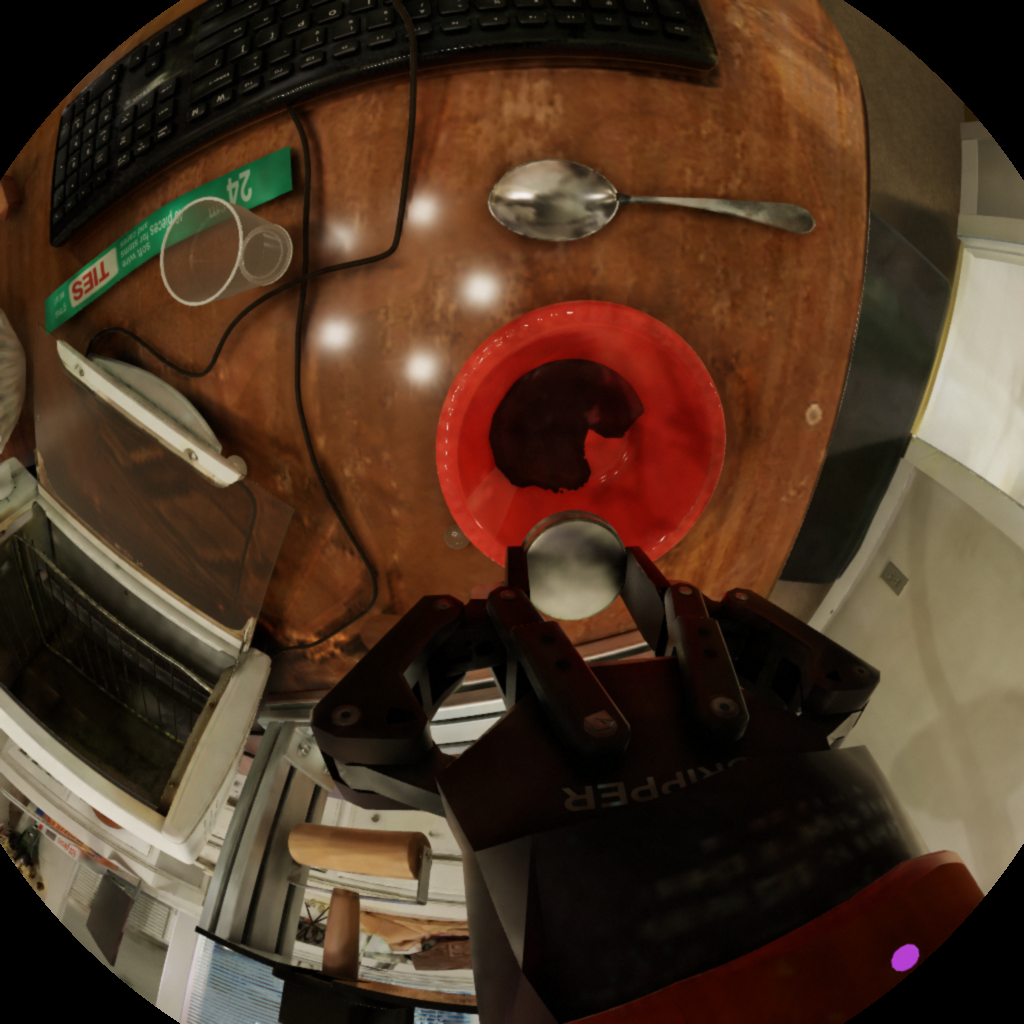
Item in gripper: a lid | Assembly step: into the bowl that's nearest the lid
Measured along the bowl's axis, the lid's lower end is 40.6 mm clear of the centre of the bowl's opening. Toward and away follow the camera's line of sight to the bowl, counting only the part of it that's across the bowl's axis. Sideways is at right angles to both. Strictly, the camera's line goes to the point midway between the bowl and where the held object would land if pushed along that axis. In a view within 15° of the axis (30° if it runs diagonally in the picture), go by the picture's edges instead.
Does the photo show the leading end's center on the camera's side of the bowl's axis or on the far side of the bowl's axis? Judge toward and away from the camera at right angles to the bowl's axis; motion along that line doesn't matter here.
Far side
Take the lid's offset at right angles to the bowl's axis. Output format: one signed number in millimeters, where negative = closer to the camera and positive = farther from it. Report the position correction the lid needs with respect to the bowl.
-21.8
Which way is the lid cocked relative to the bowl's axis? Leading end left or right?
Left
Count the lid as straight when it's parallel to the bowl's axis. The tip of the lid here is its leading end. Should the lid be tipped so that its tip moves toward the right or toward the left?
Its tip should move toward the right.
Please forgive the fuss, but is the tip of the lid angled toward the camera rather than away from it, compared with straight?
No
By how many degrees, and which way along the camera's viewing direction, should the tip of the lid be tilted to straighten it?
16° toward the camera
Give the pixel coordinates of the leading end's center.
(571, 563)
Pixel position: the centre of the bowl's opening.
(591, 462)
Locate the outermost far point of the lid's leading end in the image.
(588, 608)
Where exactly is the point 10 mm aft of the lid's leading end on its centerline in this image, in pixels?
(575, 571)
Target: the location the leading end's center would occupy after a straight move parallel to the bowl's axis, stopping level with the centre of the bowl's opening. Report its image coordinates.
(560, 514)
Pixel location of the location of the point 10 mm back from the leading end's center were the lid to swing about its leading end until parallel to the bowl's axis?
(574, 578)
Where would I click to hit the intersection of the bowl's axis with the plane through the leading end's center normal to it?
(610, 502)
